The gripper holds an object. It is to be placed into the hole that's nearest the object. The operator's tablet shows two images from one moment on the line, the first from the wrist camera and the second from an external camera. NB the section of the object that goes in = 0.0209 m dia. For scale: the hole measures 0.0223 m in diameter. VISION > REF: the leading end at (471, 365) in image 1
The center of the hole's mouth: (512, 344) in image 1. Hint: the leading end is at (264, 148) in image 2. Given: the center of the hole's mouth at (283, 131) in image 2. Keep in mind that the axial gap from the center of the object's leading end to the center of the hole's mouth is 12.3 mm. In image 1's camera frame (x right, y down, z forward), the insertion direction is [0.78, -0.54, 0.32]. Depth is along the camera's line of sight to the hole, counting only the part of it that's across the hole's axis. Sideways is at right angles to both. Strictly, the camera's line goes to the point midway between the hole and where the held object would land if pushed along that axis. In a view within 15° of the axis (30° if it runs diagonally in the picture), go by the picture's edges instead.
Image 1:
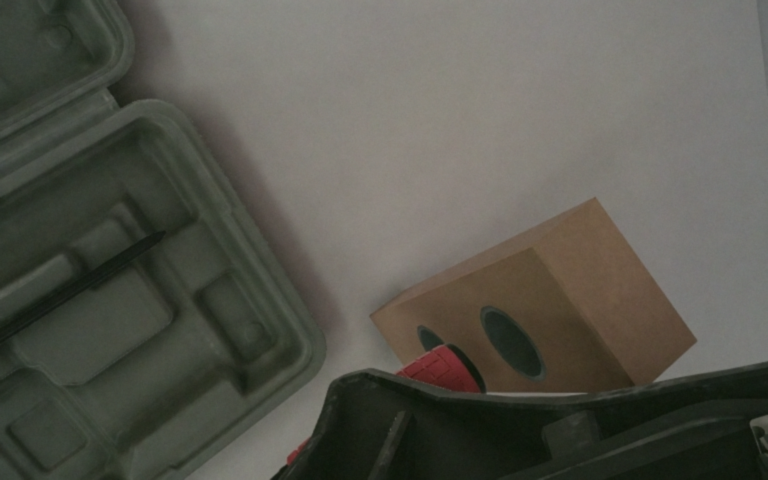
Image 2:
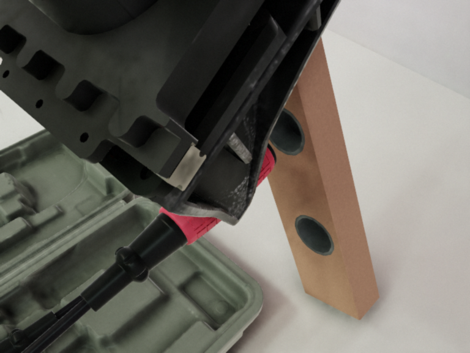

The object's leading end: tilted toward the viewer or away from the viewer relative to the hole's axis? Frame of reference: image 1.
Toward
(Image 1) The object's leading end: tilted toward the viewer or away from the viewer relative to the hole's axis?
Toward
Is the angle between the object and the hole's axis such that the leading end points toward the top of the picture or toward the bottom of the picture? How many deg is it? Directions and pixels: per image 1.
Down, 2°
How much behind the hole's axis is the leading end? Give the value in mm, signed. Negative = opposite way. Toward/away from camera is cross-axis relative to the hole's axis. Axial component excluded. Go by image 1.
+3
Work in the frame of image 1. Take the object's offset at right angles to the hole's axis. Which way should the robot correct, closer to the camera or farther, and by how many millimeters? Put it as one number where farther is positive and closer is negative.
-3 mm
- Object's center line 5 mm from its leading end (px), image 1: (457, 375)
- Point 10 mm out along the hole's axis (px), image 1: (485, 365)
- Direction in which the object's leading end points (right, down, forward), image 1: [0.81, -0.55, 0.20]
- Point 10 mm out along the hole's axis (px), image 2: (268, 140)
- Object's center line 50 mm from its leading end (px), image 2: (184, 218)
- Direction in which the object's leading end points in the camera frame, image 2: [0.69, -0.60, 0.41]
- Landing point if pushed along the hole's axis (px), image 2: (281, 136)
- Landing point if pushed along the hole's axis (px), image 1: (503, 339)
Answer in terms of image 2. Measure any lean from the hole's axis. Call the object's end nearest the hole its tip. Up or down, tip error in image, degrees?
Up 6°
